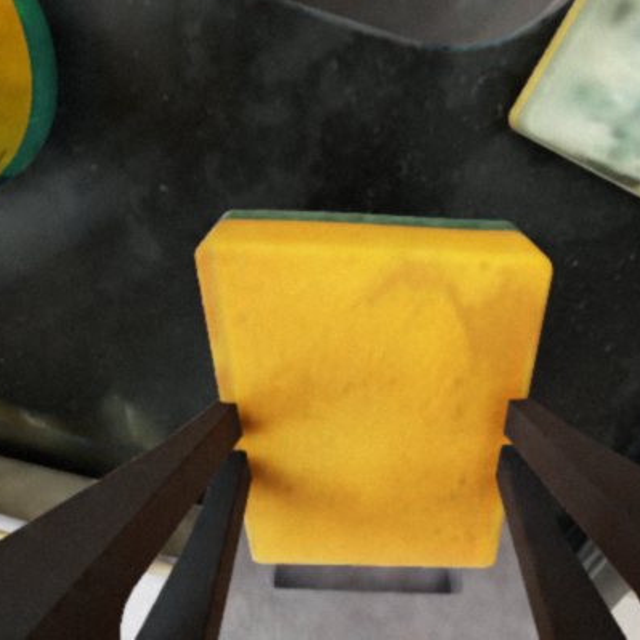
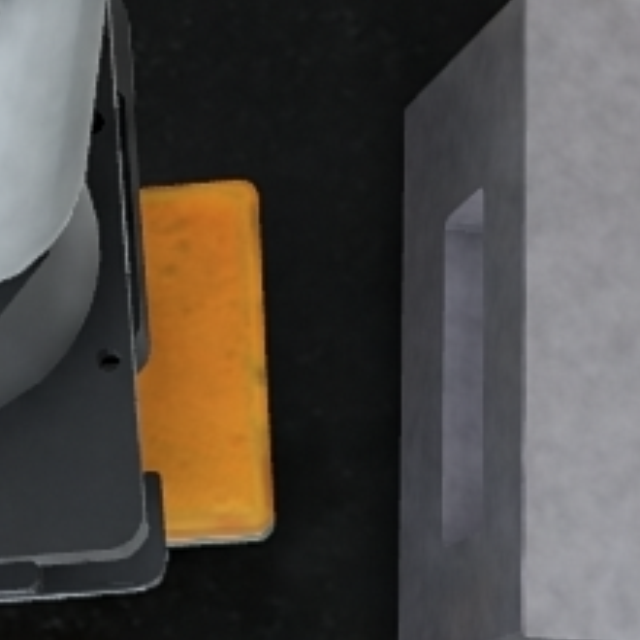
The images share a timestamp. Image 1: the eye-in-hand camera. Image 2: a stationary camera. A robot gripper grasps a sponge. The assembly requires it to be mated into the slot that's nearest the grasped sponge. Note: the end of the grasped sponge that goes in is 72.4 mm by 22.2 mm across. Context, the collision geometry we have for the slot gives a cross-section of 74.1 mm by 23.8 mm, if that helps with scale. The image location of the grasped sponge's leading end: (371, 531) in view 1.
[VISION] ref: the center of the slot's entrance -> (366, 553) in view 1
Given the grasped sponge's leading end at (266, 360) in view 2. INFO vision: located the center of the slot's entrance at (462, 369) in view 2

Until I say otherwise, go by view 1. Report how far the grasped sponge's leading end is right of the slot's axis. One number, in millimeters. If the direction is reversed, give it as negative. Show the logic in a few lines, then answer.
Leading end at (371, 531), slot at (366, 553)
Gap along the axis ≈ 44.3 mm
Pushed straight in, it lands at (359, 566)
Its miss has a component of 6.8 px left
Scale that way ≈ 2.54 px/mm
Offset = 6.8 / 2.54 = 2.7 mm
Final answer: -2.7

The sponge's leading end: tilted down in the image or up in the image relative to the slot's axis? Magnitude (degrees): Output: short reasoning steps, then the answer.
Leading end at (371, 531)
50 mm back along its center line: (373, 415)
If it were straight, that would be at (391, 466)
The difference has a component of 54.4 px up in the image
At about 3.94 px/mm, that's 54.4 / 3.94 = 13.8 mm
Its back end leans asin(13.8 / 50) = 16° that way, so its leading end points down in the image
Final answer: 16° down

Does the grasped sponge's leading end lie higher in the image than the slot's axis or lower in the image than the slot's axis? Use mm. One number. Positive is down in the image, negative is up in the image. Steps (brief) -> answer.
Leading end at (371, 531), slot at (366, 553)
Gap along the axis ≈ 44.3 mm
Pushed straight in, it lands at (359, 566)
Its miss has a component of 12.7 px down in the image
Scale that way ≈ 3.08 px/mm
Offset = 12.7 / 3.08 = 4.1 mm
Final answer: +4.1

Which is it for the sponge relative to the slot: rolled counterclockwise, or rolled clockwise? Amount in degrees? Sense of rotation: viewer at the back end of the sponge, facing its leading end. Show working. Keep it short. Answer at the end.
Across its leading end, its midline runs from (260, 529) to (482, 532)
Matched to the slot, that would run from (260, 530) to (482, 531)
So it's rolled about 1° clockwise
Final answer: 1° clockwise

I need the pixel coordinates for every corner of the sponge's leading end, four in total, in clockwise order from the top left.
(267, 497), (474, 500), (492, 570), (253, 566)

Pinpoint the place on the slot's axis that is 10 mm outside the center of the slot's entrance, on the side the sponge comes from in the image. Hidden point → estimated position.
(368, 546)

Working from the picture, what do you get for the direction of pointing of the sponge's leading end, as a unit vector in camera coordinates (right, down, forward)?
[0.01, 0.90, 0.43]

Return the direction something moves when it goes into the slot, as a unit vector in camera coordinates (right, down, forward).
[-0.06, 0.75, 0.66]

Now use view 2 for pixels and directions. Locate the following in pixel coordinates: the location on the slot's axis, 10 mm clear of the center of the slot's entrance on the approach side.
(418, 365)

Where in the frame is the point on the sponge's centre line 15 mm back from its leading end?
(194, 364)

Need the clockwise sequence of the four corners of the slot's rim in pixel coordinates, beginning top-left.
(444, 217), (484, 184), (482, 532), (441, 549)

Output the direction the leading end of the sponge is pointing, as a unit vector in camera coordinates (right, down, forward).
[1.00, -0.05, -0.07]

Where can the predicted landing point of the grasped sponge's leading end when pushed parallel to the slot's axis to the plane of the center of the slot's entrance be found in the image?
(469, 376)

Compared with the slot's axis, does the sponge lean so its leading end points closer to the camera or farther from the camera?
Closer
